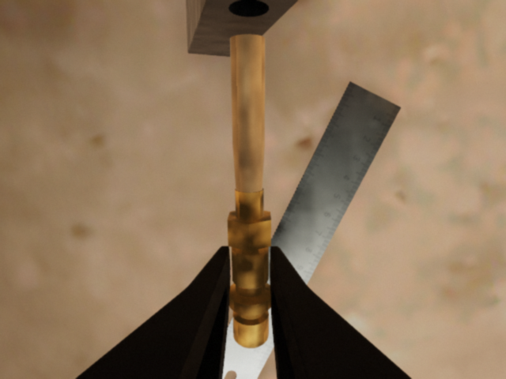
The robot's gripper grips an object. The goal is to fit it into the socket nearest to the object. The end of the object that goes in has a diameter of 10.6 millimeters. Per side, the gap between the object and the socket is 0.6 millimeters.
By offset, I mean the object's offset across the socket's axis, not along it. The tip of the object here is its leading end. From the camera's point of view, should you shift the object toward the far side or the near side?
The near side

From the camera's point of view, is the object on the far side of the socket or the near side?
The far side

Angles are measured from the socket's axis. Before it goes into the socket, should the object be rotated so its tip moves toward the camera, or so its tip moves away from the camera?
It should be rotated so its tip moves away from the camera.

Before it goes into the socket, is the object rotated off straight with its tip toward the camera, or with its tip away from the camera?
It's rotated with its tip toward the camera.

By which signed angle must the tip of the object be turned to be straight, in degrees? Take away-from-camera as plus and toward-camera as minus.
+5°
